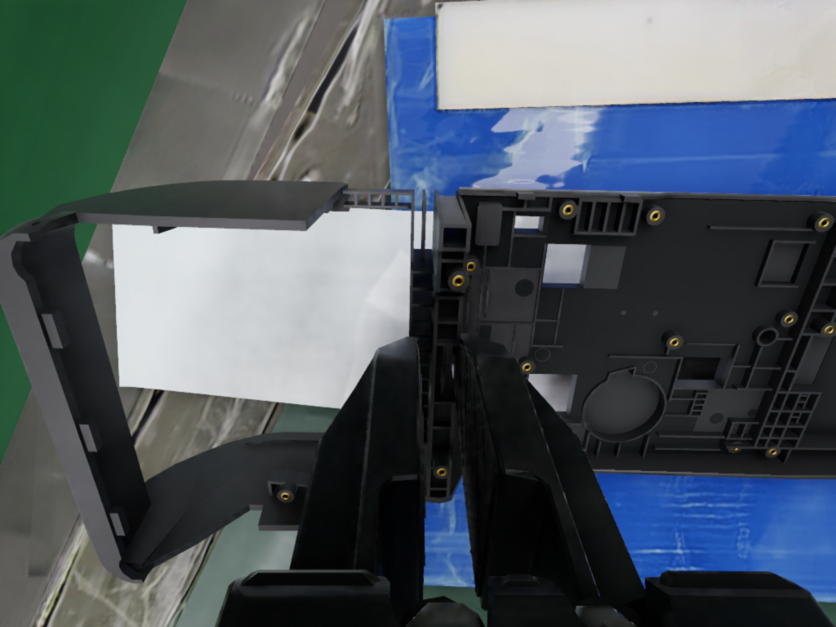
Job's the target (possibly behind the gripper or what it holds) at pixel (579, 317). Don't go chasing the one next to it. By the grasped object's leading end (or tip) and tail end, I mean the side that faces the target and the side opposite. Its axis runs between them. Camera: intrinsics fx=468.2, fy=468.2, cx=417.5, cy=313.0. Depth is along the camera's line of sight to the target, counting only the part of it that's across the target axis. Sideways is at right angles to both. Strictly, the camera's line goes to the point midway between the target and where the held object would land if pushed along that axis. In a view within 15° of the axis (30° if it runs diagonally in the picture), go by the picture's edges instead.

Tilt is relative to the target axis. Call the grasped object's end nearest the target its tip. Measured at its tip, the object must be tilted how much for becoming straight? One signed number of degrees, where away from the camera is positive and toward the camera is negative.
+12°
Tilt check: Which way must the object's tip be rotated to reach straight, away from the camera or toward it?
The tip must be rotated 12° away from the camera.
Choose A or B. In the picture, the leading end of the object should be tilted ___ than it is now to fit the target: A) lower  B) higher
A
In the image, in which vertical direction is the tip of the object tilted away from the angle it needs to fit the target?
Up
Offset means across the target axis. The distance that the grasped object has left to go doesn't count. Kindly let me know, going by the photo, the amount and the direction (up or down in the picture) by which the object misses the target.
Down, 0.9 mm
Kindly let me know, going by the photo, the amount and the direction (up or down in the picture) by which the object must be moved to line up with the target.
Up, 0.9 mm
